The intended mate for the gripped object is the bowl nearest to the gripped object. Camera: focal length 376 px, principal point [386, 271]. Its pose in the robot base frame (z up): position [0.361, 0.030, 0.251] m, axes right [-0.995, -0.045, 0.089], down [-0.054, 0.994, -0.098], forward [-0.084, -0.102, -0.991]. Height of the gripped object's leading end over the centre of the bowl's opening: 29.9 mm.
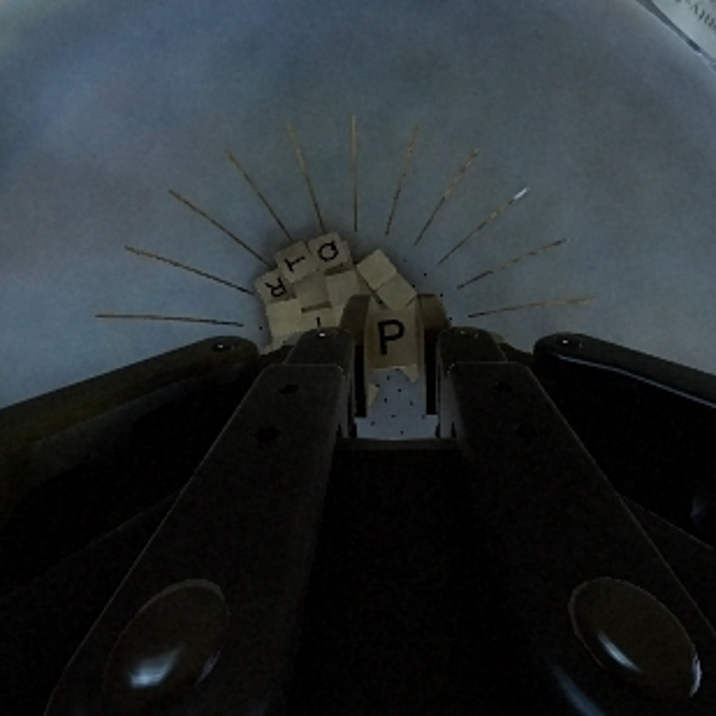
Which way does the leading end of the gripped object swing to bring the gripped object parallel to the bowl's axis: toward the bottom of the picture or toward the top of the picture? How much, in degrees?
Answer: Hard to tell from this view: probably between 25° up and 21° down. A closer look or another angle would help.
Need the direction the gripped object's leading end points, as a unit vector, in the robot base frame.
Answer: [-0.12, 0.24, -0.96]
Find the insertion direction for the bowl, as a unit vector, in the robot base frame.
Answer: [0.00, 0.00, -1.00]
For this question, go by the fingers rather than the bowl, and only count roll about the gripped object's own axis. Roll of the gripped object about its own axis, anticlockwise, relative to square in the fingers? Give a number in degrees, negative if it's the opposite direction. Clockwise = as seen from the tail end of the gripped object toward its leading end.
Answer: +8
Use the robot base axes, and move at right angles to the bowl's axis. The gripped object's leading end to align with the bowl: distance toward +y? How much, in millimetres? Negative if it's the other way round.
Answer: +11.2
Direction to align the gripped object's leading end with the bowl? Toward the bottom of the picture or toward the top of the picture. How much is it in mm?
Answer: down, 10.8 mm
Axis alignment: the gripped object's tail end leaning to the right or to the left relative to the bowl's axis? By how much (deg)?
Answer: Unclear from this view: somewhere between 32° left and 15° right. A closer look or another angle would help.
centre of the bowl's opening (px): [360, 360]
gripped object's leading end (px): [393, 339]
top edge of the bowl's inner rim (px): [362, 112]
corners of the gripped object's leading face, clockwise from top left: [362, 315], [417, 308], [426, 364], [368, 372]
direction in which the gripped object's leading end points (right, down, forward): [0.02, 0.34, 0.94]
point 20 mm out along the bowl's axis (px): [362, 367]
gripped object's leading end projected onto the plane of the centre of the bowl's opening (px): [385, 333]
